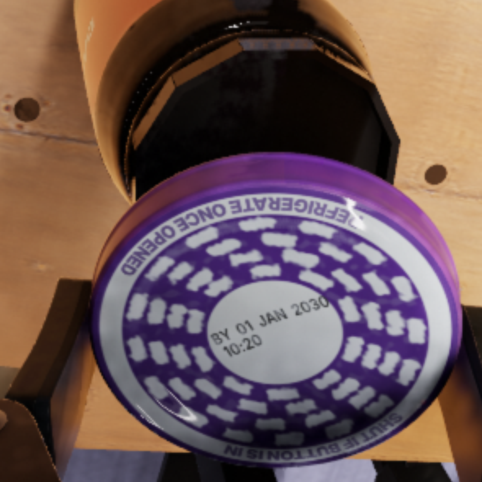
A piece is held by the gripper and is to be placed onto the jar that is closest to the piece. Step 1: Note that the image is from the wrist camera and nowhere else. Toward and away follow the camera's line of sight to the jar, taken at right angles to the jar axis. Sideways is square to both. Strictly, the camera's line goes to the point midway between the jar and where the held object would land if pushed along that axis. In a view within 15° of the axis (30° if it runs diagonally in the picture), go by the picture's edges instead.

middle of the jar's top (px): (270, 177)
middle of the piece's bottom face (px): (275, 309)
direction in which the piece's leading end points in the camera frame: [0.02, -0.54, 0.84]
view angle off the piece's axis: 39.2°
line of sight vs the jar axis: 31.0°
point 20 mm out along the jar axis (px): (293, 223)

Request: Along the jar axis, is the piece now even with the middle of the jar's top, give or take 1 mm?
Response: no
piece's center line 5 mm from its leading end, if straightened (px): (281, 325)
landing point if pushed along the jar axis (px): (231, 201)

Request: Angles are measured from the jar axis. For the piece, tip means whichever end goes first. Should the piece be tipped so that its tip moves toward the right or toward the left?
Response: Its tip should move toward the left.

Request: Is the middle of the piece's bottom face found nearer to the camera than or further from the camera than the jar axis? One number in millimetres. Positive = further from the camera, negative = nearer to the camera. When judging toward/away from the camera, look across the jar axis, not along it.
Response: 1.5

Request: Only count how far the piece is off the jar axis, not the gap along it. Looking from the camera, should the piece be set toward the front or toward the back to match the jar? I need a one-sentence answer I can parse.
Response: It should be set toward the front.
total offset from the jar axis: 10.1 mm
